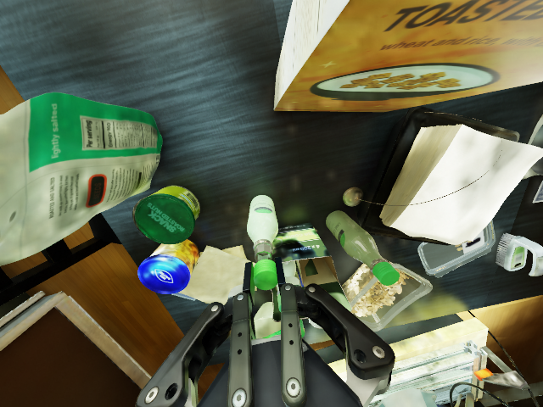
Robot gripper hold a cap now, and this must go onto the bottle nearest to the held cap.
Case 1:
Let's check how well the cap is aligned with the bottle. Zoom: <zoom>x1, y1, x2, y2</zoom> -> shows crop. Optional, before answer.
<zoom>210, 220, 310, 320</zoom>
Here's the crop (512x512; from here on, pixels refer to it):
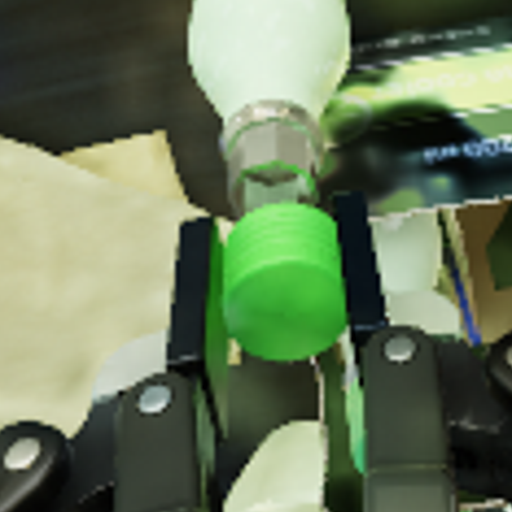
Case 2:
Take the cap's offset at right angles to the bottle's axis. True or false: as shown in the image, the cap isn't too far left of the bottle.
True
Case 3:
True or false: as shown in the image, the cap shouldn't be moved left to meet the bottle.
False
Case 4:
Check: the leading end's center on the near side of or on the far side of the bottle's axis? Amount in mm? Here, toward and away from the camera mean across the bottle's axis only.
Far side, 2 mm
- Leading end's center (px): (285, 248)
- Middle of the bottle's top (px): (273, 197)
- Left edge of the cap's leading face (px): (224, 251)
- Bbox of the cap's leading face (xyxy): [224, 198, 345, 295]
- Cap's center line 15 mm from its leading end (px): (286, 302)
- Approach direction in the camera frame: [-0.06, -0.36, 0.93]
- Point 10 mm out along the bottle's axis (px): (274, 228)
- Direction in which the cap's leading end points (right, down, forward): [-0.06, -0.34, 0.94]
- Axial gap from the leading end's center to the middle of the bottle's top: 13 mm
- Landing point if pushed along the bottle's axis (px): (283, 205)
